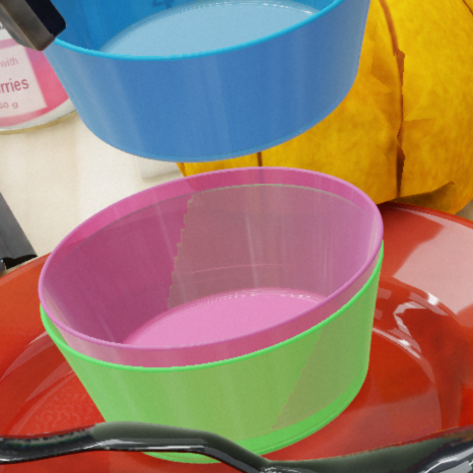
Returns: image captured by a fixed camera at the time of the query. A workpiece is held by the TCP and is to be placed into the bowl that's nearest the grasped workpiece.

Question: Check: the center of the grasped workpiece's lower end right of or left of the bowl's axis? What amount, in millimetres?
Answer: right, 15.1 mm
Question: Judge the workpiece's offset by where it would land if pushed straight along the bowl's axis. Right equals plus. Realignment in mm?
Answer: -15.1 mm
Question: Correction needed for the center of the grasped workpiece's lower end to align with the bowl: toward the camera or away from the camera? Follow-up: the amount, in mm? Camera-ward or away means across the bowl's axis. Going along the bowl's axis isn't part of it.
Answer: toward, 29.1 mm
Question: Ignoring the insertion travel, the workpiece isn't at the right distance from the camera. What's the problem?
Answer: It's too far from the camera.
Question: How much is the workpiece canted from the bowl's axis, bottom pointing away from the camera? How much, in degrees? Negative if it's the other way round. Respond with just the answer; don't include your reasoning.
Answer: 10
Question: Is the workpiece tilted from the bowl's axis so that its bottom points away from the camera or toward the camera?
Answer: away
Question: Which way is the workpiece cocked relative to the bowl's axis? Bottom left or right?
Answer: left
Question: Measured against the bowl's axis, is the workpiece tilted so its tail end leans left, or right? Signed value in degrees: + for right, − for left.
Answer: 2
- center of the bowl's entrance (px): (209, 251)
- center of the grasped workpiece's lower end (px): (216, 80)
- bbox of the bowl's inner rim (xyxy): [46, 168, 378, 348]
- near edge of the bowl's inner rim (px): (226, 341)
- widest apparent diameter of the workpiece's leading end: 280 px
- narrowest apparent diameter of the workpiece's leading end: 156 px
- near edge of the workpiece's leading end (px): (235, 162)
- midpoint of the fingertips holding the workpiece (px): (44, 35)
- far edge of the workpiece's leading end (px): (200, 9)
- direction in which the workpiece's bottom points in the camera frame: [0.15, 0.70, 0.69]
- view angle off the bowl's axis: 61 degrees
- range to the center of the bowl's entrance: 53.9 cm
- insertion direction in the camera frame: [0.20, 0.80, 0.56]
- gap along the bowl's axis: 47.4 mm
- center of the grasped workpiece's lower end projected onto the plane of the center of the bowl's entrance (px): (242, 202)
